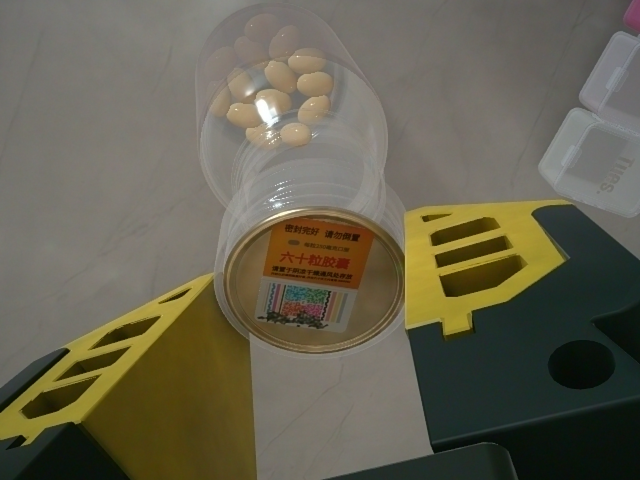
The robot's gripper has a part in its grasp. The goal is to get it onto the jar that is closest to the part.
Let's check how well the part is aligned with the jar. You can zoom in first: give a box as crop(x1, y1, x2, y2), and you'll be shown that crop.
crop(200, 70, 490, 360)
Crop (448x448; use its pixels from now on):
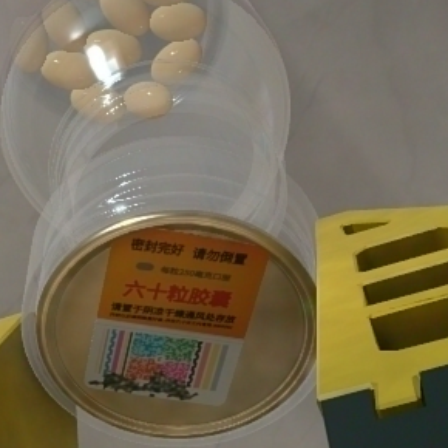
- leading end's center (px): (178, 264)
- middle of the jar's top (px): (175, 208)
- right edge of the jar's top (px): (286, 173)
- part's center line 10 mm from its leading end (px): (179, 310)
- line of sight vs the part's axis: 35°
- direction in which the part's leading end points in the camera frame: [-0.02, -0.57, 0.82]
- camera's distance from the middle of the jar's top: 15.9 cm
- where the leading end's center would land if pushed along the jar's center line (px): (162, 210)
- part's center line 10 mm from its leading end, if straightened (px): (191, 304)
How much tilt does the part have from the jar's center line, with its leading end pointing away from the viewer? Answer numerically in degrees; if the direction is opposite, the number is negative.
-2
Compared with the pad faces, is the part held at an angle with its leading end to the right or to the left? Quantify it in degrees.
1° left
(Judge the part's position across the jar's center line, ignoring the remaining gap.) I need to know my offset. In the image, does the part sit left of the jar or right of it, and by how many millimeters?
Left of it, 2.0 mm
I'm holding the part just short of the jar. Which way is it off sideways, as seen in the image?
Left.
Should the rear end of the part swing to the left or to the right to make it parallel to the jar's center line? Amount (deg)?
9° right
